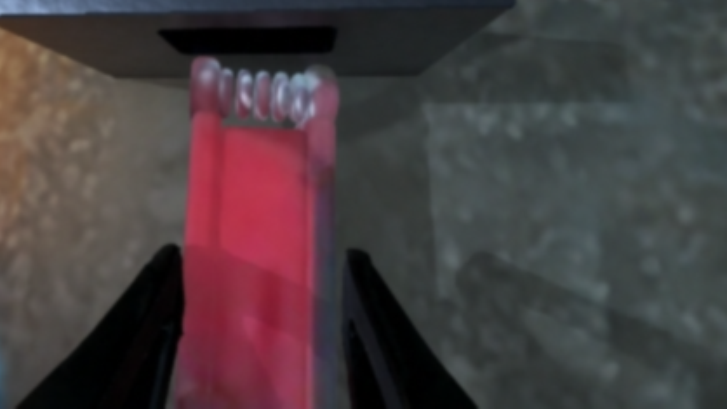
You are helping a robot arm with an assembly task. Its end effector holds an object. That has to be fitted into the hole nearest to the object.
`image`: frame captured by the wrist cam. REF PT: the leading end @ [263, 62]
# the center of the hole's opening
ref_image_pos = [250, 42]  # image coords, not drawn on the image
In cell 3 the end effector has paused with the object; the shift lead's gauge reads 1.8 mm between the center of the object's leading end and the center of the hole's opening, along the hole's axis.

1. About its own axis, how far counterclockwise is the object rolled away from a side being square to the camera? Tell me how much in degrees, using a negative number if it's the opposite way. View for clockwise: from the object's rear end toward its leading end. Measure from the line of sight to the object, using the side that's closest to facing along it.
-8.7
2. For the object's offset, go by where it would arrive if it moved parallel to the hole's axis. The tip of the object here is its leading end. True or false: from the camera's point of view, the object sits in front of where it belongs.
False
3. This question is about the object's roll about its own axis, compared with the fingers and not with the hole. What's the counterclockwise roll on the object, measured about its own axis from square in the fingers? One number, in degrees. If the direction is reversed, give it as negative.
-10.5
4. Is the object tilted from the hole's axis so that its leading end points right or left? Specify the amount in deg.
1.0° right
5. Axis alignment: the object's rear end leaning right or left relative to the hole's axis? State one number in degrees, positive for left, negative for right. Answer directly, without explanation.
+1.0
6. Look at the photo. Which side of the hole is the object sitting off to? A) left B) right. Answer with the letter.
B
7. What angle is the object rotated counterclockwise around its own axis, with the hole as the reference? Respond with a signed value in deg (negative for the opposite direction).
-14.6
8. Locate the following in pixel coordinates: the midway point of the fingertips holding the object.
[262, 264]
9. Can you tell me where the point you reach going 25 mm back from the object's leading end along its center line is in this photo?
[260, 144]
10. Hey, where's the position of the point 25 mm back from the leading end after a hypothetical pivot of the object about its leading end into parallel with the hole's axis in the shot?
[262, 145]
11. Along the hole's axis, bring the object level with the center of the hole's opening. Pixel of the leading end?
[263, 56]
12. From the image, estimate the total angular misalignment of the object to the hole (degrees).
2.1
